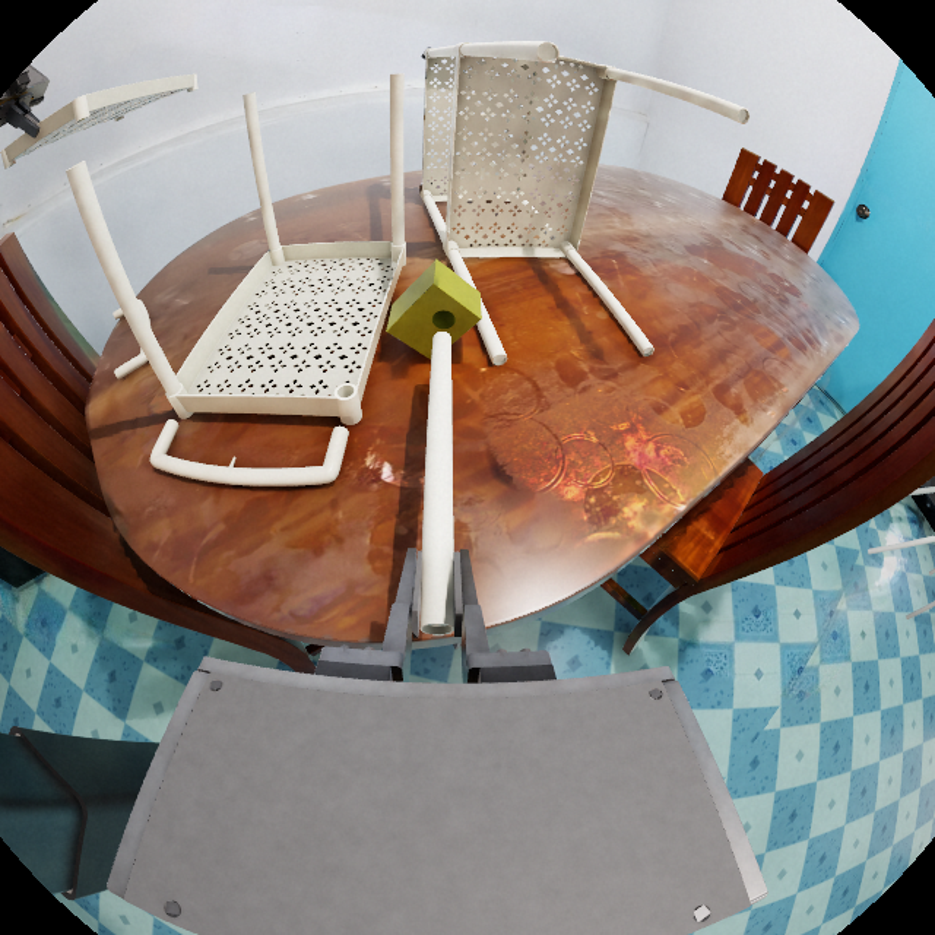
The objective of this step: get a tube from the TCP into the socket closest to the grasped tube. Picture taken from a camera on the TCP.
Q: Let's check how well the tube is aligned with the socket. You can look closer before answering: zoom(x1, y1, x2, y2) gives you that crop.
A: zoom(340, 280, 490, 430)
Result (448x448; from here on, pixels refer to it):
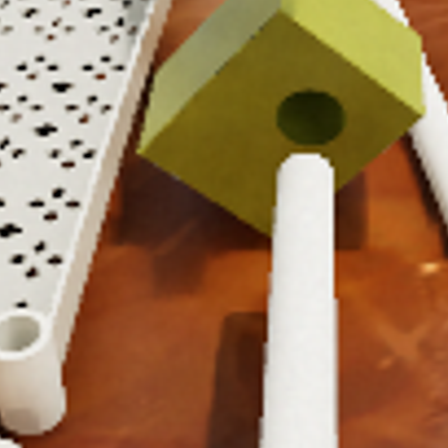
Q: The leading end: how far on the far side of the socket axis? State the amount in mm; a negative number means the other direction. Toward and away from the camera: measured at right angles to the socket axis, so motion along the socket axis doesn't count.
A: 0
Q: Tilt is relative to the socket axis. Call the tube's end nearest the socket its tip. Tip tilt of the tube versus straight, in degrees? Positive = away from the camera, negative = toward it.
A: +8°
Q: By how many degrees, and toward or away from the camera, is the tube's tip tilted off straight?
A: 8 degrees, away from the camera.
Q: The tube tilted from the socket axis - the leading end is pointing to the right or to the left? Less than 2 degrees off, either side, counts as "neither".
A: neither
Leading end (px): (305, 176)
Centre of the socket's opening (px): (310, 118)
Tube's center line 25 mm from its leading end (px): (304, 222)
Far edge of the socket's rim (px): (309, 146)
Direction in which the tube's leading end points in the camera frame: [-0.03, -0.74, 0.67]
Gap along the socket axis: 29 mm
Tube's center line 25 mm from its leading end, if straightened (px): (302, 233)
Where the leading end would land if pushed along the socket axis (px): (309, 118)
